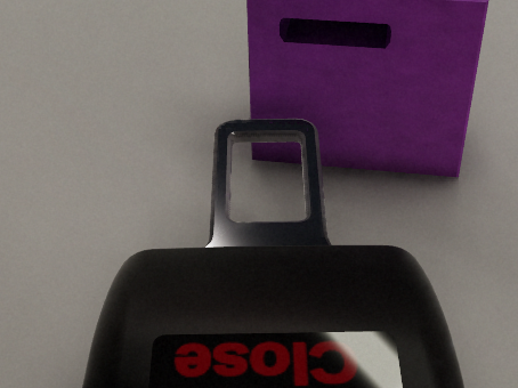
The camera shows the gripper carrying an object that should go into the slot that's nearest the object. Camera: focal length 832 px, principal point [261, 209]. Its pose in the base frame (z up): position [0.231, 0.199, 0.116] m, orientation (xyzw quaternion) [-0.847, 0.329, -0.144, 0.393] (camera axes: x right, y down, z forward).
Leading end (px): [265, 123]
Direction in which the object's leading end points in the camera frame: [-0.01, -0.70, 0.71]
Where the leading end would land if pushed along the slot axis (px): [279, 73]
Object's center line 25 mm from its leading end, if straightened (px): [242, 205]
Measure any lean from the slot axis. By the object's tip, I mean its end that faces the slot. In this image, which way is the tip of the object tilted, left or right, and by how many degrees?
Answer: Left, 10 degrees
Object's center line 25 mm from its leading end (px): [267, 213]
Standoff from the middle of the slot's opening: 18 mm
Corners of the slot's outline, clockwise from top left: [279, 17], [391, 24], [389, 48], [279, 41]
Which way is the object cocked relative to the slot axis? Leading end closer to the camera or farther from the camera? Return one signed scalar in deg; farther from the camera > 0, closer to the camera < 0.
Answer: -2
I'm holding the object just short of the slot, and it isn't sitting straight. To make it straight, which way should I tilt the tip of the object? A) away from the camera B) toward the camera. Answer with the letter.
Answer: A
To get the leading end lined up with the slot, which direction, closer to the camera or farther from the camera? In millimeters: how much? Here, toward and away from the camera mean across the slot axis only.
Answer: 12 mm closer
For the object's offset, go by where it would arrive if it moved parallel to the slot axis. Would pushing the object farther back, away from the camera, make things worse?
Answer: Yes
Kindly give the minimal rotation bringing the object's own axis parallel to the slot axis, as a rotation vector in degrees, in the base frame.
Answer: [-2, 3, -10]
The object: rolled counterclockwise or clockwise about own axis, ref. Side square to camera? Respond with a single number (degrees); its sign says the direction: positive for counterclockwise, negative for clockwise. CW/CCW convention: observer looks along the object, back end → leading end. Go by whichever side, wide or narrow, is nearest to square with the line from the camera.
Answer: -1
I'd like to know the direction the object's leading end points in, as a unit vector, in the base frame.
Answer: [0.66, 0.75, 0.07]
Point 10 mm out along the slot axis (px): [329, 58]
